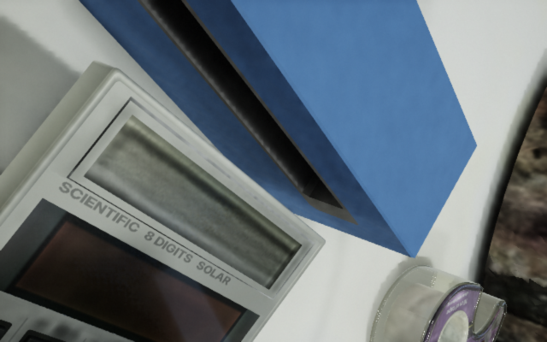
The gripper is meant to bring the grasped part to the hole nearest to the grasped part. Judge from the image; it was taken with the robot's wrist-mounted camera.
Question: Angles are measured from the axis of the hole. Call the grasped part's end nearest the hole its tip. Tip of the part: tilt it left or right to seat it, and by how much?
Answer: Left by 2°
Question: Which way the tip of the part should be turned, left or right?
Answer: It should be turned to the left.
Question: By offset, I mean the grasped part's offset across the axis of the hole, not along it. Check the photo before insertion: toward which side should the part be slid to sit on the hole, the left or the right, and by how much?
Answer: The left, 2 mm
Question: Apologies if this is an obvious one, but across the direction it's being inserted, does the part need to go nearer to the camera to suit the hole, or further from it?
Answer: further
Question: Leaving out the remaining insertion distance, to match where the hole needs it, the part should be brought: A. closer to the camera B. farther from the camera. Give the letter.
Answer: B
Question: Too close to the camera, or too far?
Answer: Too close.
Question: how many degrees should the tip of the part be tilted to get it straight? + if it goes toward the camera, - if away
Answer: -12°
